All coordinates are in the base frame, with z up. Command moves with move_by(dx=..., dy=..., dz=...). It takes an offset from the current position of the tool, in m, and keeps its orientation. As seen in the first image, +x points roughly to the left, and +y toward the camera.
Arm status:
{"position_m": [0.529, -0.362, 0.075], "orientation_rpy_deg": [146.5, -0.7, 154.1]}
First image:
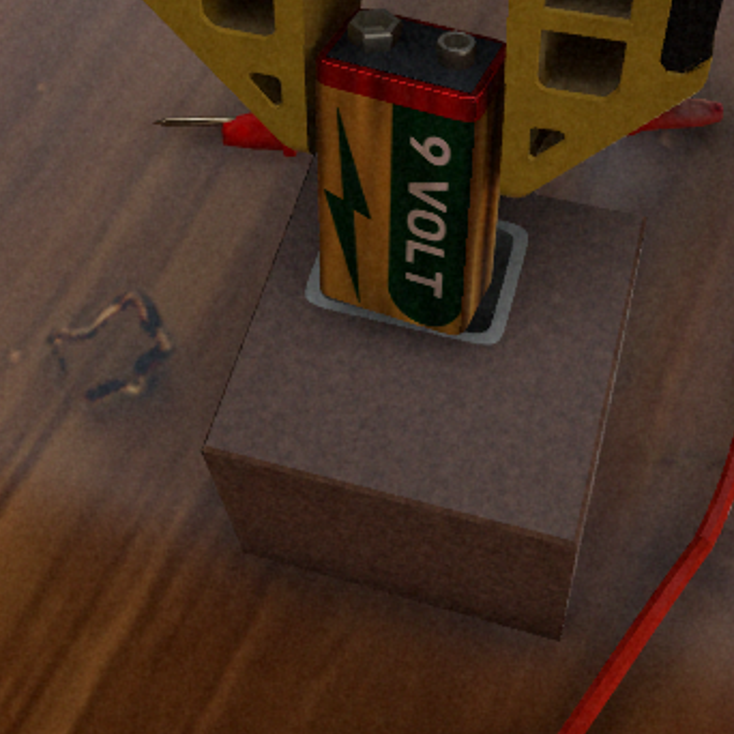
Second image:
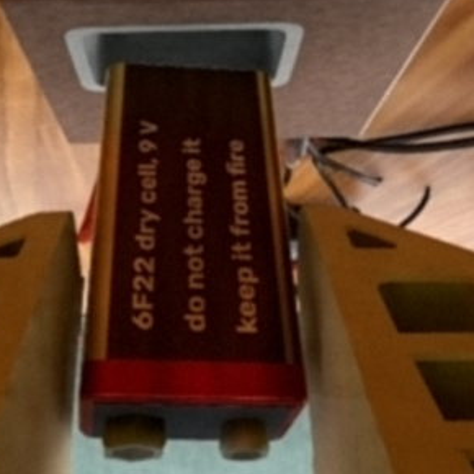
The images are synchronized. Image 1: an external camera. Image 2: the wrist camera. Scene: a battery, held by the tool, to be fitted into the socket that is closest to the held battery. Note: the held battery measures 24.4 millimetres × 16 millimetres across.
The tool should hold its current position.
move_by(dx=0.000, dy=0.000, dz=0.000)
